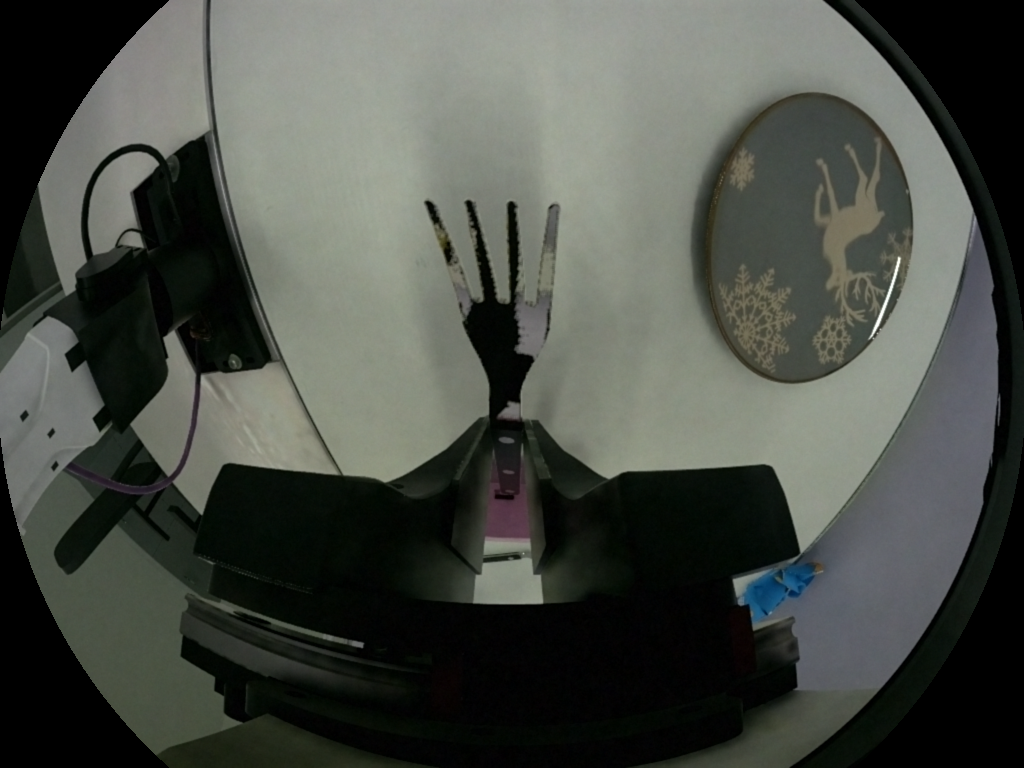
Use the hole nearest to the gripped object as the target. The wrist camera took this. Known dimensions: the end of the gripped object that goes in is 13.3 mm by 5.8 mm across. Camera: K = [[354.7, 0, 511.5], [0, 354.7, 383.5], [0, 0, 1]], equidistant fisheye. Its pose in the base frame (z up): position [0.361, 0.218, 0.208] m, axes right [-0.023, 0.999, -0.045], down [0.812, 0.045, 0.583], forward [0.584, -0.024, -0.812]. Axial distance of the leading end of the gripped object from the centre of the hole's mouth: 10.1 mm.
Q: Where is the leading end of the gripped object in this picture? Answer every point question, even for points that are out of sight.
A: (510, 491)

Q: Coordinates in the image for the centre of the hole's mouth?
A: (503, 494)

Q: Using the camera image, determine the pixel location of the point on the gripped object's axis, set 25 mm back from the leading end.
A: (510, 482)

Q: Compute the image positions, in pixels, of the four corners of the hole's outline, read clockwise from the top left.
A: (493, 489), (514, 490), (514, 499), (493, 499)

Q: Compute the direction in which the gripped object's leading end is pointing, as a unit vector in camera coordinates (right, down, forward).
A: [0.01, 0.50, 0.86]

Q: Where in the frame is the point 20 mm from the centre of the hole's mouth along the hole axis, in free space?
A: (503, 488)

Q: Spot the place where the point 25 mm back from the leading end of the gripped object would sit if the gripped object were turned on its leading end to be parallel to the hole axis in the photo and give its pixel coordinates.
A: (510, 482)

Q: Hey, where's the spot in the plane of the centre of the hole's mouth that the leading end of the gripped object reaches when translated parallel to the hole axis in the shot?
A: (510, 494)

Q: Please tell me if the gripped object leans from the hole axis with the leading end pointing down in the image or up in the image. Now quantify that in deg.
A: 0°

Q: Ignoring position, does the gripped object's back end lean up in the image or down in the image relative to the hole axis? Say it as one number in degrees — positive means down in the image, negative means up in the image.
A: 0

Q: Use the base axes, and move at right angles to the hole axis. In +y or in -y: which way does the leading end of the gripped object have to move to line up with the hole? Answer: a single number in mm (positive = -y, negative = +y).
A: 4.7

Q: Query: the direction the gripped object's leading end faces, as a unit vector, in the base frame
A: [0.91, 0.01, -0.41]

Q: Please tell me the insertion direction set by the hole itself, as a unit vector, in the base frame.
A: [0.91, 0.00, -0.41]

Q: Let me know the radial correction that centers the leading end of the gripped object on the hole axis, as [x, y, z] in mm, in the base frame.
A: [0.2, -4.7, 0.3]

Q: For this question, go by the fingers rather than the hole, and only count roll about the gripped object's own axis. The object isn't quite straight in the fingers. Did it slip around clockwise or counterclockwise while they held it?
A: It slipped around clockwise, 7 degrees.

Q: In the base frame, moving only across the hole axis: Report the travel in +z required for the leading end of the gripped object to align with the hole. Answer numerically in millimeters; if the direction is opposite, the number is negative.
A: 0.3
